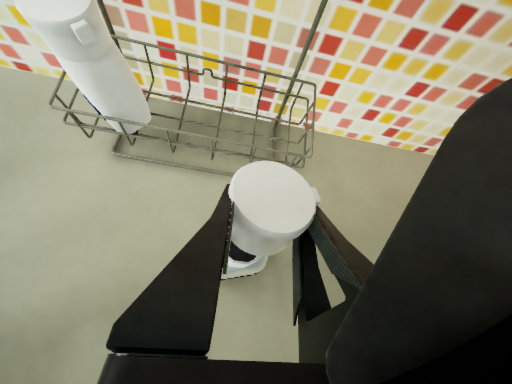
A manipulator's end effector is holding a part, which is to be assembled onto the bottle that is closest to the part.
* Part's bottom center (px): (259,221)
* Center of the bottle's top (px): (243,235)
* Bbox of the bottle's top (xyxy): [216, 209, 270, 264]
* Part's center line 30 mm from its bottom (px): (274,194)
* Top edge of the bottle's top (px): (244,209)
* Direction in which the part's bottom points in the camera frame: [-0.25, 0.56, 0.79]
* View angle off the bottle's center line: 14.4°
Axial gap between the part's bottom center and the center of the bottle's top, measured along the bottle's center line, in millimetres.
Can't tell exactly from nearly end-on: roughly 6 to 22 mm. A side view would help.
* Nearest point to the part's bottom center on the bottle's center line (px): (248,228)
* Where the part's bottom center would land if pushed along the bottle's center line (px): (253,229)
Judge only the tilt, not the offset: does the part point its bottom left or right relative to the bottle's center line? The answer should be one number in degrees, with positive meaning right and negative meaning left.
-4.0
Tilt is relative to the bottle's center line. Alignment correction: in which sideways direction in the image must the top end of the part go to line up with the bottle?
Left
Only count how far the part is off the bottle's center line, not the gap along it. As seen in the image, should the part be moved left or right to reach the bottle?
Left
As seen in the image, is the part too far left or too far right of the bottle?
Too far right
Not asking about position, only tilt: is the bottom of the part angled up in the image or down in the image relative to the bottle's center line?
Down
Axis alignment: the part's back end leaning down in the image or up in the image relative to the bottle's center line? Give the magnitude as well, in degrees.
Up, 11.4°
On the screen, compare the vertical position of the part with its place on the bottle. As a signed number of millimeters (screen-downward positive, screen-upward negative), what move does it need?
+4.4 mm
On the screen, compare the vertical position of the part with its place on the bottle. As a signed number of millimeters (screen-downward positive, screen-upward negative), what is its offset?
-4.4 mm
